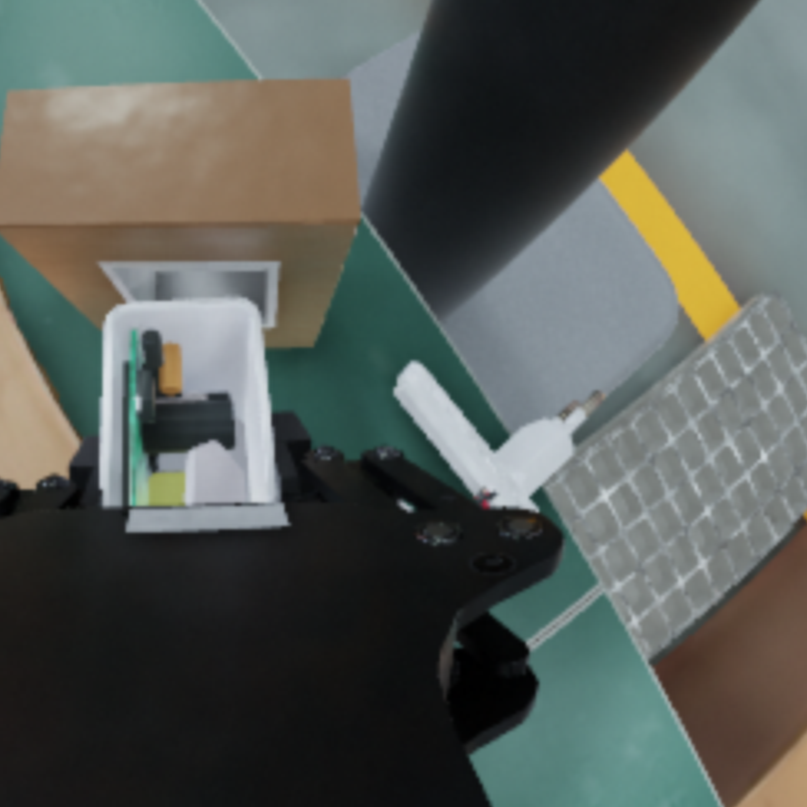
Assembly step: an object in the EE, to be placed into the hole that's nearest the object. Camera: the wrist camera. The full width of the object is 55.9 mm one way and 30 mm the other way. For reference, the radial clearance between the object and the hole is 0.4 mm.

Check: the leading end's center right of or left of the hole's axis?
Left

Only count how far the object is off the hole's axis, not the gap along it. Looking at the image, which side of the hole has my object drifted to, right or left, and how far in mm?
Left, 2.7 mm

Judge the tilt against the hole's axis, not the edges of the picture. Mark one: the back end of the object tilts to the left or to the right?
right

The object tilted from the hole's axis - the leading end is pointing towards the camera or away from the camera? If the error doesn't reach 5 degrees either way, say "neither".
Away

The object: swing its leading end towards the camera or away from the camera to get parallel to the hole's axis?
Towards

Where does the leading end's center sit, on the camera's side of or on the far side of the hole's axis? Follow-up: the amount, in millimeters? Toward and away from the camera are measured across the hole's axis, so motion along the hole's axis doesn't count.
Unclear from this view: probably between 5.0 mm to the camera's side and 10.0 mm to the far side. A closer look or another angle would help.
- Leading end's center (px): (187, 366)
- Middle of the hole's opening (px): (201, 301)
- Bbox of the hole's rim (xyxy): [111, 266, 268, 325]
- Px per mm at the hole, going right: 4.3
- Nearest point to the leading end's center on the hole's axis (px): (199, 366)
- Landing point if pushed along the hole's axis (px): (189, 300)
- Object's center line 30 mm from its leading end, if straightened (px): (183, 498)
